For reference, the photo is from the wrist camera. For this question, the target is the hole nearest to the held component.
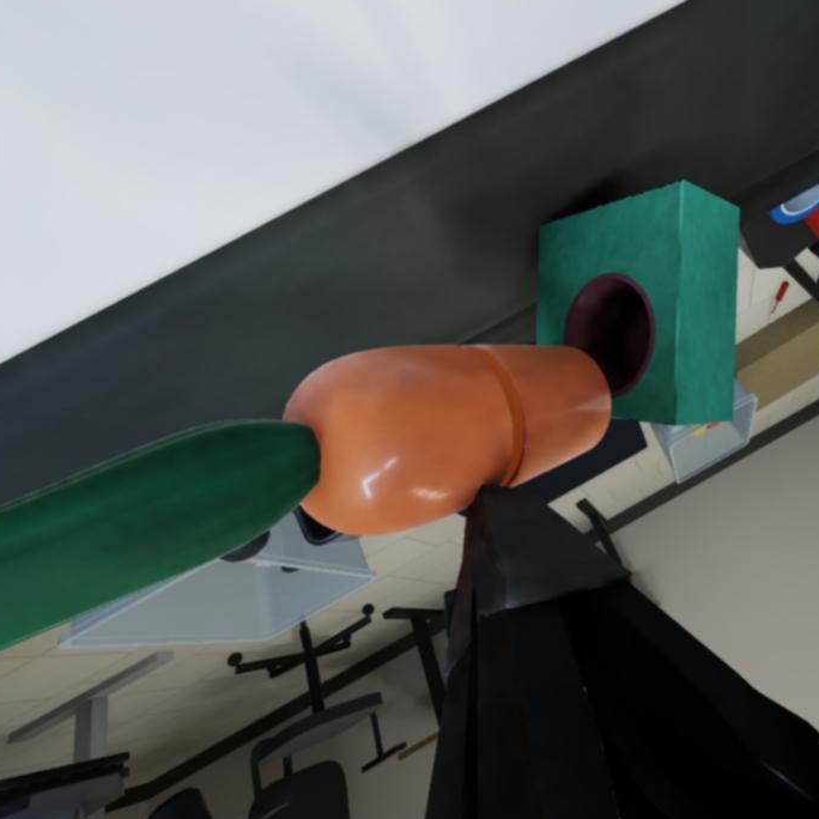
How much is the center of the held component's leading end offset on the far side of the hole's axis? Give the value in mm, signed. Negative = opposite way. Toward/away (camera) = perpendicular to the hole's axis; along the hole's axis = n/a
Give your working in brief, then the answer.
Leading end at (565, 400), hole at (605, 336)
Gap along the axis ≈ 18.7 mm
Pushed straight in, it lands at (608, 399)
Its miss has a component of 5.9 px toward the camera
Scale that way ≈ 2.11 px/mm
Offset = 5.9 / 2.11 = 2.8 mm
So: -2.8
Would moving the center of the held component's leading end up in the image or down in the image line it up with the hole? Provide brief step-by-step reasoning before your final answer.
Leading end at (565, 400), hole at (605, 336)
Gap along the axis ≈ 18.7 mm
Pushed straight in, it lands at (608, 399)
Its miss has a component of 63.2 px down in the image
Scale that way ≈ 2.96 px/mm
Offset = 63.2 / 2.96 = 21.4 mm
So: up
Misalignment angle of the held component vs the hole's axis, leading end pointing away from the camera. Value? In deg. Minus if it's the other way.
+10
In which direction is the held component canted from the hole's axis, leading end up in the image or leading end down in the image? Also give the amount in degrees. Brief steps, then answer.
Leading end at (565, 400)
50 mm back along its center line: (428, 430)
If it were straight, that would be at (407, 403)
The difference has a component of 23.9 px down in the image
At about 4.27 px/mm, that's 23.9 / 4.27 = 5.6 mm
Its back end leans asin(5.6 / 50) = 6° that way, so its leading end points up in the image
So: up, 6 degrees
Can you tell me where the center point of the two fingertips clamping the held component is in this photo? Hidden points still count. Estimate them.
(484, 489)
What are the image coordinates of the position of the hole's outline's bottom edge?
(602, 394)
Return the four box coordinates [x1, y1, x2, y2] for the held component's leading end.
[525, 345, 612, 454]
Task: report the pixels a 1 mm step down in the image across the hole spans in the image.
2.9
